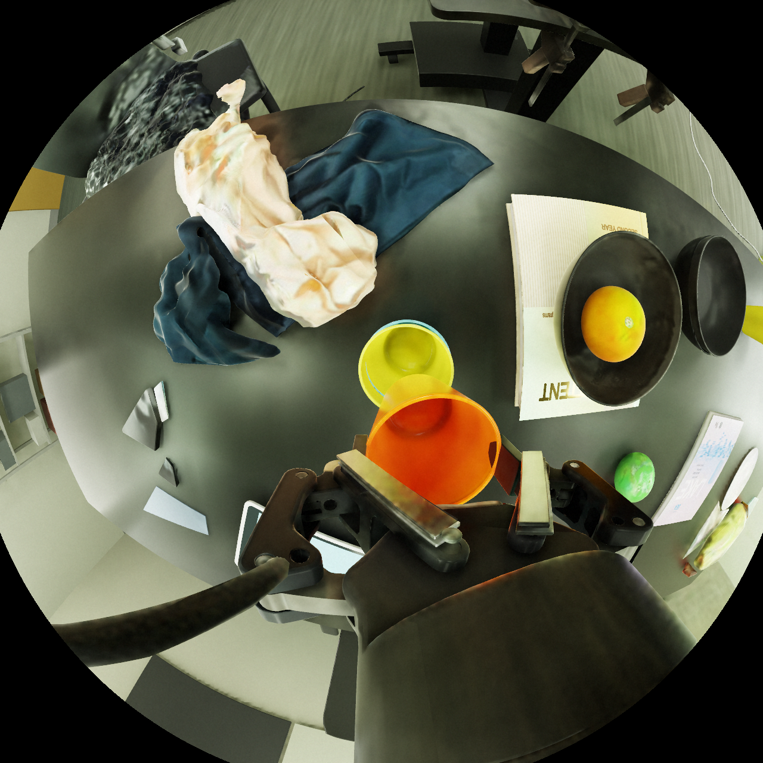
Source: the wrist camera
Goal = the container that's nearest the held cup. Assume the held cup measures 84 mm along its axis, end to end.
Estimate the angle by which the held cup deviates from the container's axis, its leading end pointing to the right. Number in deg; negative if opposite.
-8
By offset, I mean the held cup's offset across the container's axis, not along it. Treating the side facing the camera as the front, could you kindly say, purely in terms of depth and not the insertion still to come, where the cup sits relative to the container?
Behind it
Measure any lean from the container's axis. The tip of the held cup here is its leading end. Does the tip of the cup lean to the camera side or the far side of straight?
It leans to the far side, by 4°.
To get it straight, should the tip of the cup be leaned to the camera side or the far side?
Lean it 4° to the camera side.
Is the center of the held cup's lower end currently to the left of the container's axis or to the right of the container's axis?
Right
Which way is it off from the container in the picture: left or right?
Right
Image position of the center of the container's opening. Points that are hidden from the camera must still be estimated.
[405, 372]
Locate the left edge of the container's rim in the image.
[360, 368]
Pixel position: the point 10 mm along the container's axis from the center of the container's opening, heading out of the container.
[404, 376]
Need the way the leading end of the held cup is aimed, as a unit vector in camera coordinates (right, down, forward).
[-0.01, -0.28, 0.96]
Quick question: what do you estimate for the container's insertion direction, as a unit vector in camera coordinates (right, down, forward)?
[0.13, -0.33, 0.93]
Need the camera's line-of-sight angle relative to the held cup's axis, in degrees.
22°
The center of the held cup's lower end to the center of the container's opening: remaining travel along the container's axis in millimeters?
Hard to tell at this size: probably 0 to 11 mm. A closer look would help.
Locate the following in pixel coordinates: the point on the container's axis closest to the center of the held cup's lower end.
[405, 374]
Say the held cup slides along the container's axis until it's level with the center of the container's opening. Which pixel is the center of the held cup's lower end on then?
[416, 403]
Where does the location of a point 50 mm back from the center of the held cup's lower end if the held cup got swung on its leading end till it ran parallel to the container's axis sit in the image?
[414, 438]
